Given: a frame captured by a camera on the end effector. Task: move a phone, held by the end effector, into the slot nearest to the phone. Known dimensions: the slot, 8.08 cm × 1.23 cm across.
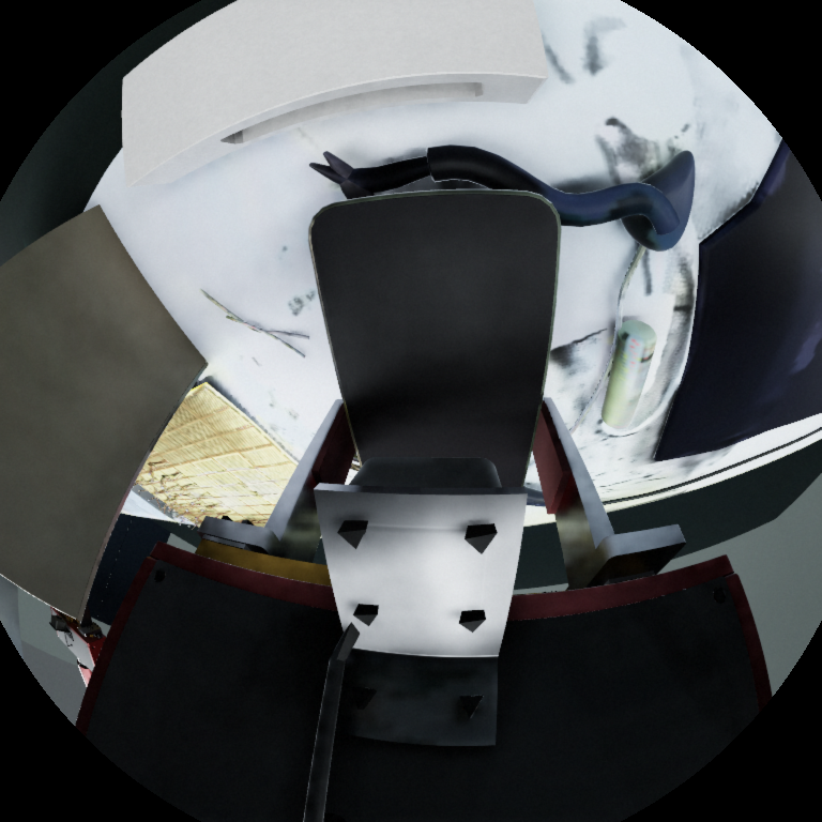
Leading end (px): [429, 190]
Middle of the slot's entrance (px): [341, 104]
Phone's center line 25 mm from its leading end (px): [435, 266]
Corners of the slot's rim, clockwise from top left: [217, 141], [486, 82], [482, 97], [238, 144]
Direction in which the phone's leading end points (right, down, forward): [-0.09, -0.80, -0.60]
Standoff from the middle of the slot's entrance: 31 mm
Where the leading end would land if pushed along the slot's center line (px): [421, 100]
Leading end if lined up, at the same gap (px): [352, 197]
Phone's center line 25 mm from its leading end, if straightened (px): [435, 267]
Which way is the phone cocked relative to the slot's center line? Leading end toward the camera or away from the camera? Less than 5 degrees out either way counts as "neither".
neither
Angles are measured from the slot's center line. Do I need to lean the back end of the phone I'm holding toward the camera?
Yes.
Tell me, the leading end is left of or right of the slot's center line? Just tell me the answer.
Right
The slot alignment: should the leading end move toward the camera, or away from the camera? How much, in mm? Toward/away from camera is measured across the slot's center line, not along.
4 mm toward
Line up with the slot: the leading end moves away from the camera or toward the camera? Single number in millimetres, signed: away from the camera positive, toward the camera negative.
-4
